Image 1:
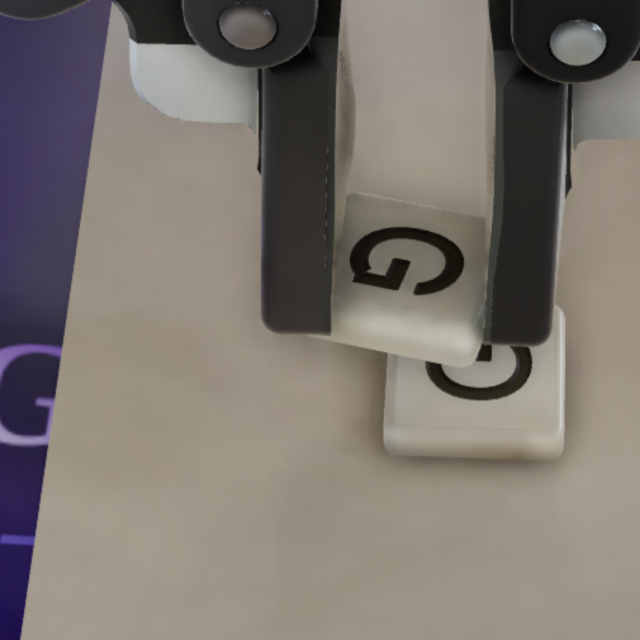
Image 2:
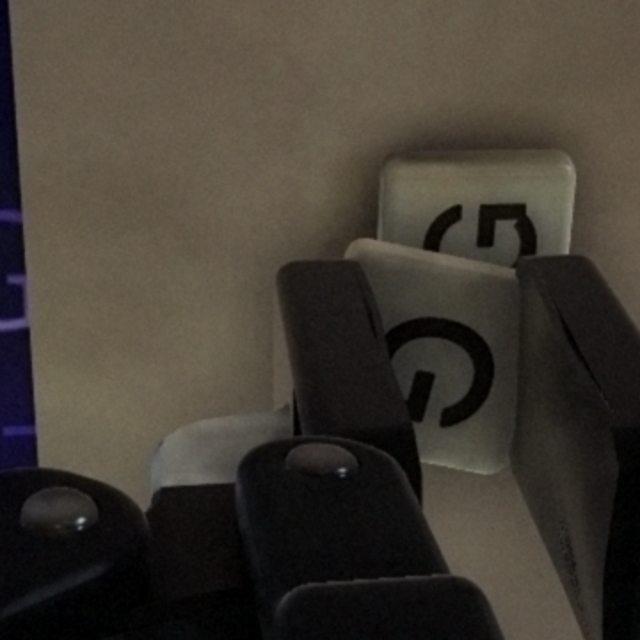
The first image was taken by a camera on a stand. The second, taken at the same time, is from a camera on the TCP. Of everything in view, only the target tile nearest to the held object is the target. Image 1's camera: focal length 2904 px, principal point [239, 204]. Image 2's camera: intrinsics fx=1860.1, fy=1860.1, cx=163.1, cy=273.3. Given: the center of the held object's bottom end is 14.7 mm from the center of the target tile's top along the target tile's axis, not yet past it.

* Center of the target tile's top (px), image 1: [475, 365]
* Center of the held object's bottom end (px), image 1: [406, 294]
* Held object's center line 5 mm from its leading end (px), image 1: [407, 257]
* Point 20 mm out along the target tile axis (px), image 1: [478, 244]
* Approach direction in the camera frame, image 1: [0.05, 0.67, 0.74]
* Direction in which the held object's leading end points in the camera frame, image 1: [0.01, 0.79, 0.62]
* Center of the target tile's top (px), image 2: [476, 252]
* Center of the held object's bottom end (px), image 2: [422, 348]
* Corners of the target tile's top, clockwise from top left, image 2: [384, 166], [580, 163], [563, 334], [377, 337]
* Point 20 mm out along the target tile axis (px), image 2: [512, 350]
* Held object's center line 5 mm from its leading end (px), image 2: [431, 367]
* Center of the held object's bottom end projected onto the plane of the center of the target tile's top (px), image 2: [402, 277]
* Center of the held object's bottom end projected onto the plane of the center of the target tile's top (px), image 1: [406, 382]
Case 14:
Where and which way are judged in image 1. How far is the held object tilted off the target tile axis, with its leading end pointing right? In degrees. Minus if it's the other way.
-1
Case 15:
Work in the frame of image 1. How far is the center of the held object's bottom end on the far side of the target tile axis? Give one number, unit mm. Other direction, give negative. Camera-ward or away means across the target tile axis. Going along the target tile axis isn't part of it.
-2
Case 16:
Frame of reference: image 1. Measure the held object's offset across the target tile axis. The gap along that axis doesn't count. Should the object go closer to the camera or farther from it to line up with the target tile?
Farther
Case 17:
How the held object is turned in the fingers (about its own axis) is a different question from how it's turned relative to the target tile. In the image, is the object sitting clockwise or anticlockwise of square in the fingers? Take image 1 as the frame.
clockwise
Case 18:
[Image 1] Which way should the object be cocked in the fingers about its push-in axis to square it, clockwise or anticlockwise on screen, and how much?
anticlockwise, 14°
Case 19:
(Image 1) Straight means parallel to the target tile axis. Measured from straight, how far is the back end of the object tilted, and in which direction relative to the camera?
10°, away from the camera
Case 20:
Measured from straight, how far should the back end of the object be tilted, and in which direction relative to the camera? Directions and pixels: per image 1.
10°, toward the camera
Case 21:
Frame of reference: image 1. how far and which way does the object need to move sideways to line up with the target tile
7 mm right
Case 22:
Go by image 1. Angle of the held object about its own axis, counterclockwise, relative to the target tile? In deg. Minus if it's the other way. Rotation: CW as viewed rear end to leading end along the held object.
-14
